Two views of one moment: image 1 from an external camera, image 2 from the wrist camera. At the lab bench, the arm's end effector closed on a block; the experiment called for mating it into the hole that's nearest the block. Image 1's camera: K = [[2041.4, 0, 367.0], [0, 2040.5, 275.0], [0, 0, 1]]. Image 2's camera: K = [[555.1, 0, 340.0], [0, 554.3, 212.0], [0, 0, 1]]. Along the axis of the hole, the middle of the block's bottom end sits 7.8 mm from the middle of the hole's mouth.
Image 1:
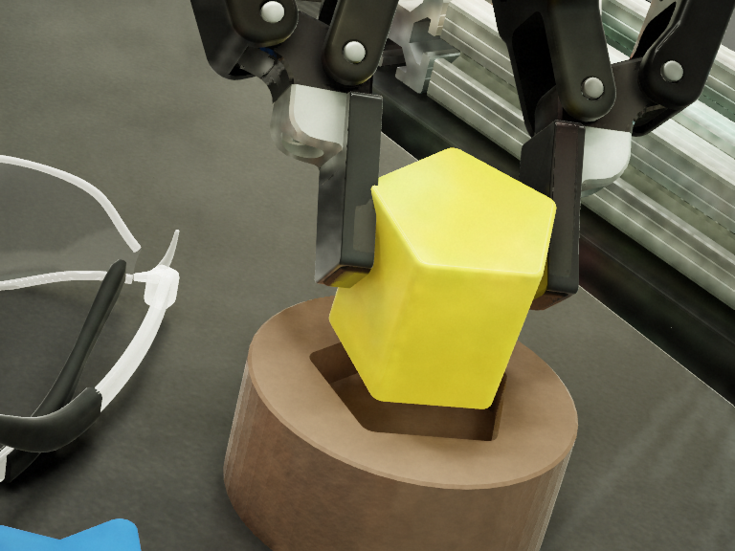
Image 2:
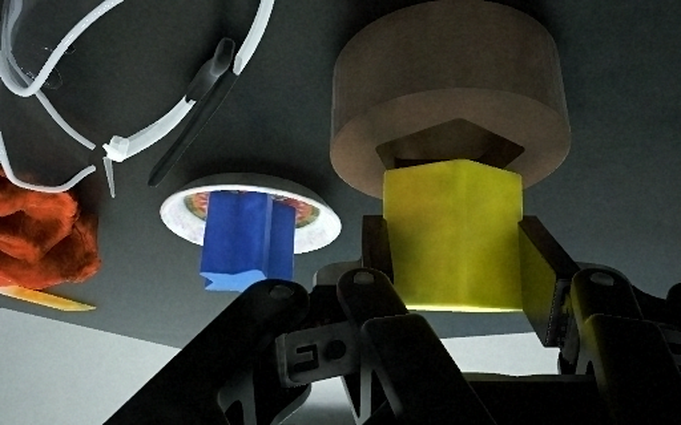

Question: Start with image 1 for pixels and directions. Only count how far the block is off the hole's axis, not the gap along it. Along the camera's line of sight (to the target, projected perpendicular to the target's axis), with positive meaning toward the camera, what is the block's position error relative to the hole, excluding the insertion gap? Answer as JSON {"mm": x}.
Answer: {"mm": -2}
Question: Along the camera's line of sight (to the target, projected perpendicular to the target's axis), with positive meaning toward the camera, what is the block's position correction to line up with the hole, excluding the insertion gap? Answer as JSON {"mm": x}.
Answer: {"mm": 2}
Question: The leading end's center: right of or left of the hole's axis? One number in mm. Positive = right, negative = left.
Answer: -1
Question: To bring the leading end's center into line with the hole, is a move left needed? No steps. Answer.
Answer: no
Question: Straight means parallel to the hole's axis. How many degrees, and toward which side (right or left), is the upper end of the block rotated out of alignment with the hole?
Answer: 3° to the right
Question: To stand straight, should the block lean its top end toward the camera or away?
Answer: away
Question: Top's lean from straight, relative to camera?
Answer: 12° toward the camera.
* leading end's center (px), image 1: [421, 347]
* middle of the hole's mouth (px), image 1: [414, 383]
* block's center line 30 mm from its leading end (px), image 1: [456, 246]
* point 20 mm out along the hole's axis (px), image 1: [435, 306]
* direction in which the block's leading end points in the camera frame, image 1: [-0.23, 0.72, 0.65]
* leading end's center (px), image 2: [449, 178]
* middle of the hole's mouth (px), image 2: [446, 159]
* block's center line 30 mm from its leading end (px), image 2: [449, 276]
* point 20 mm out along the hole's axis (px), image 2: [449, 218]
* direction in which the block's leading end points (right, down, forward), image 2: [0.04, -0.98, 0.20]
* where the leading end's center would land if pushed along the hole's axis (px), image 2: [447, 156]
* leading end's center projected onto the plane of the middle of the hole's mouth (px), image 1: [413, 377]
